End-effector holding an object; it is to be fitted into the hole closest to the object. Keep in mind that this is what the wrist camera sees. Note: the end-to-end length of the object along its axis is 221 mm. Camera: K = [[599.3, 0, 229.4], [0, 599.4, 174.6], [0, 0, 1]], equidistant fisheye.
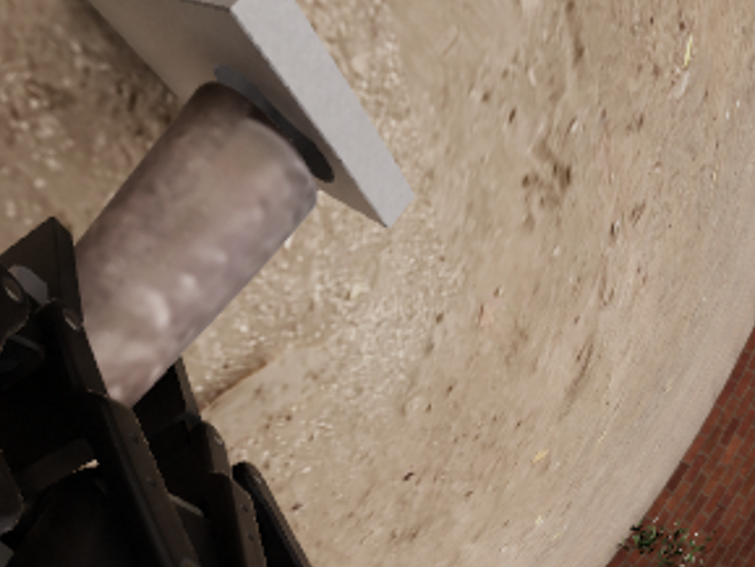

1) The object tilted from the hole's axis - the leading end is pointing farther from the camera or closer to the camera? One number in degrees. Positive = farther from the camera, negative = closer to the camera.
12
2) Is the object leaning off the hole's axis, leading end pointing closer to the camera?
No
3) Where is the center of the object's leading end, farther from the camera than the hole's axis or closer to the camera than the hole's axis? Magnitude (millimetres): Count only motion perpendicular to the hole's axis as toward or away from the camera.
Unclear from this view: somewhere between 14 mm closer and 2 mm farther. A closer look or another angle would help.
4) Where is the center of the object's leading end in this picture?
(258, 147)
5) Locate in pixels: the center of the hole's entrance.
(274, 125)
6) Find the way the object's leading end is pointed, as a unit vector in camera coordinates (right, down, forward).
[0.61, -0.73, 0.31]
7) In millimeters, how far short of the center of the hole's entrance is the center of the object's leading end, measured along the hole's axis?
9 mm
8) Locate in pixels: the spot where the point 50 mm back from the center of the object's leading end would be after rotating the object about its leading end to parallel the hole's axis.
(151, 271)
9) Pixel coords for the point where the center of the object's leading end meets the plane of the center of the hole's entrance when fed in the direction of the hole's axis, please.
(277, 125)
